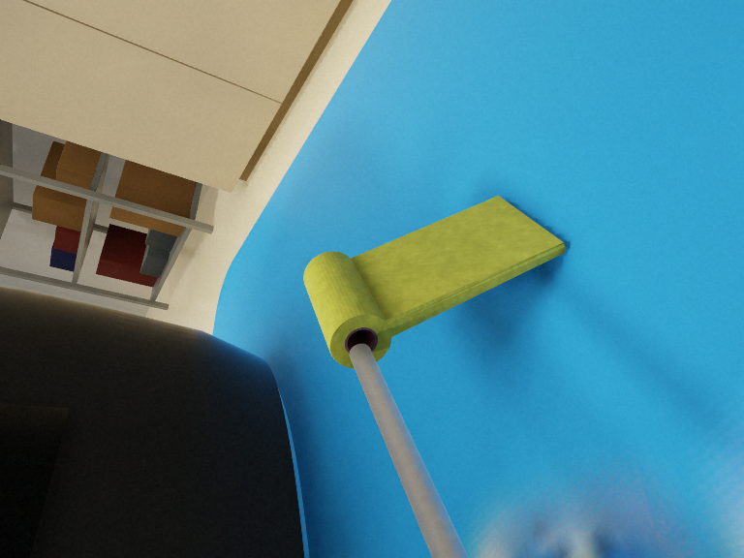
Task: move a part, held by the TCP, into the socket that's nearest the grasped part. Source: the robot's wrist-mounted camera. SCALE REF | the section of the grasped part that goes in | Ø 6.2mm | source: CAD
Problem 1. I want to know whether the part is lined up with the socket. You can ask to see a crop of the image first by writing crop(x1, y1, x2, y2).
crop(290, 290, 420, 420)
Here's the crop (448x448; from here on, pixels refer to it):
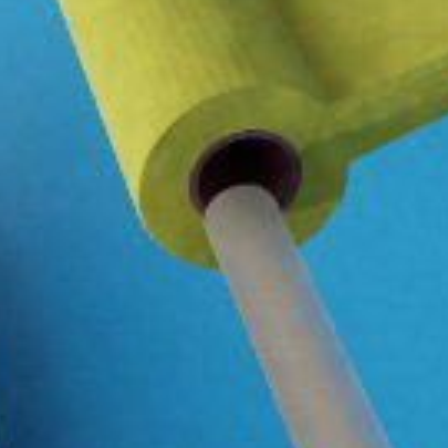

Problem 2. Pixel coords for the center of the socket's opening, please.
(245, 179)

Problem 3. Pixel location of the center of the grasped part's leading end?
(239, 213)

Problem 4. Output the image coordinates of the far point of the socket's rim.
(262, 216)

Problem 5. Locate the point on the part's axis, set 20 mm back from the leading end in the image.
(311, 376)

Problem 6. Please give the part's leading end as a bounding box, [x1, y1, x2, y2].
[202, 181, 275, 244]

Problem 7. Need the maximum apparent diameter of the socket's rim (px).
99 px

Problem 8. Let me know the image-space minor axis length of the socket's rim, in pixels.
81 px

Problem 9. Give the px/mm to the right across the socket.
12.6

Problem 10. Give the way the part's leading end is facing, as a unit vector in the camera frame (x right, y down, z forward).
[-0.27, -0.47, 0.84]

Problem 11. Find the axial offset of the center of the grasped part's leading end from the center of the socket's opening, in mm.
1 mm

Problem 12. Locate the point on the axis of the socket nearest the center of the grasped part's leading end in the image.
(250, 189)

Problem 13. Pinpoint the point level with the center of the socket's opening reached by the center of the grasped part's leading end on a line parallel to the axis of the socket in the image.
(234, 203)

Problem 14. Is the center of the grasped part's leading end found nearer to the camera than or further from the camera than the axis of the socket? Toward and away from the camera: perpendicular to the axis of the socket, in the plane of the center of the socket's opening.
Further

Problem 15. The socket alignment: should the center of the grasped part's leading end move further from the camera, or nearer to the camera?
Nearer

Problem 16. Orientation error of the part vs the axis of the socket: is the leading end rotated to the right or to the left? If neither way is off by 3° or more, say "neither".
neither

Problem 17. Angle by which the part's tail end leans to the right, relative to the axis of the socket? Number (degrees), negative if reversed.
0
